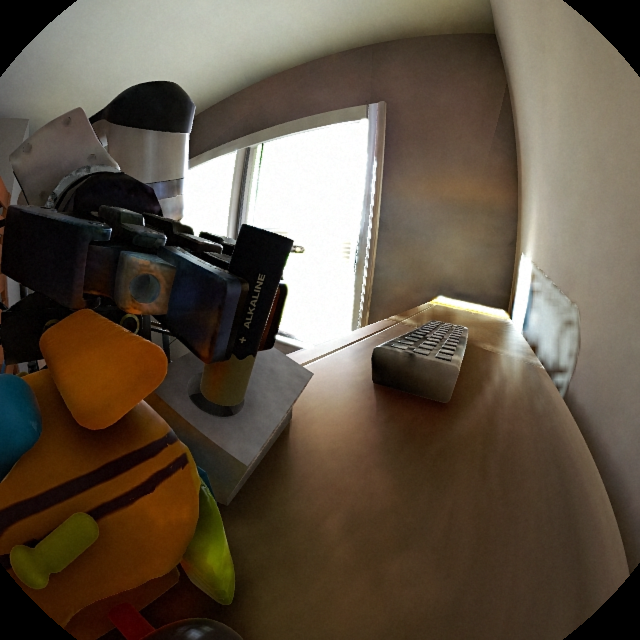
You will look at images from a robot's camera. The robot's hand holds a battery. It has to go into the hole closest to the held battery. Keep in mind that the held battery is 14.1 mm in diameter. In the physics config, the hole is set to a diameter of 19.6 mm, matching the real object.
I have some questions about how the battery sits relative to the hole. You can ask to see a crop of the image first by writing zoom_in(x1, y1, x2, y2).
zoom_in(110, 210, 350, 450)
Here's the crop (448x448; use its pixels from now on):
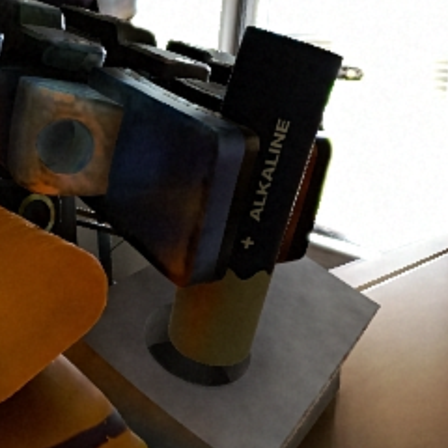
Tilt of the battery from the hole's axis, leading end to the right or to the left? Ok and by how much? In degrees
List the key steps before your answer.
Leading end at [208, 345]
50 mm back along its center line: [295, 42]
If it were straight, that would be at [338, 65]
The difference has a component of 51.0 px to the left
At about 7.62 px/mm, that's 51.0 / 7.62 = 6.7 mm
Its back end leans asin(6.7 / 50) = 8° that way, so its leading end points to the right
Answer: Right, 8 degrees
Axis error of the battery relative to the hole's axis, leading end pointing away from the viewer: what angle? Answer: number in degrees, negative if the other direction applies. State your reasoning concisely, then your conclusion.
If it were straight, the battery would be seen about 47° from end-on
It's seen about 55° from end-on
Its back end leans 55 - 47 = 8° away from the viewer, so its leading end points toward the viewer
Answer: -8
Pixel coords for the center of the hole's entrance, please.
[198, 341]
